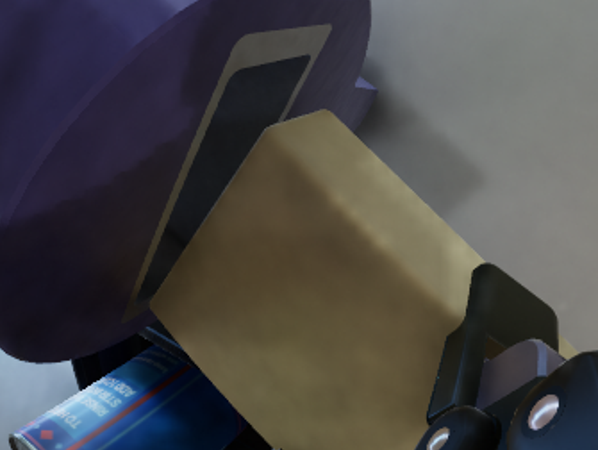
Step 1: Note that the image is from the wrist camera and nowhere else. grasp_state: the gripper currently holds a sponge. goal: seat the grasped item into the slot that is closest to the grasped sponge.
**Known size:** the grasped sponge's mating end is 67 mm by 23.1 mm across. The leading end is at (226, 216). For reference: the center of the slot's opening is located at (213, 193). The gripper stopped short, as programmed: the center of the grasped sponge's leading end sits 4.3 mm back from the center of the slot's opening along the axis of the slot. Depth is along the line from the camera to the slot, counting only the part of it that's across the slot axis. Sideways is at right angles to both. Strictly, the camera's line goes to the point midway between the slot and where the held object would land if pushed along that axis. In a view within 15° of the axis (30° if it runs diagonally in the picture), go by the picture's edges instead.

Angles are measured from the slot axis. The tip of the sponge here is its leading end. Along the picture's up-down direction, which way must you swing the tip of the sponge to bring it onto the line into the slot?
Downward

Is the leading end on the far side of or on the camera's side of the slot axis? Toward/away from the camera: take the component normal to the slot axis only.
Far side

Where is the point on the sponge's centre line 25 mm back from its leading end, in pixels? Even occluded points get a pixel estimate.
(298, 296)

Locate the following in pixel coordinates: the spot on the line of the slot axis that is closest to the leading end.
(226, 205)

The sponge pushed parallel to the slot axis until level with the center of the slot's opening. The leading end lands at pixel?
(213, 204)
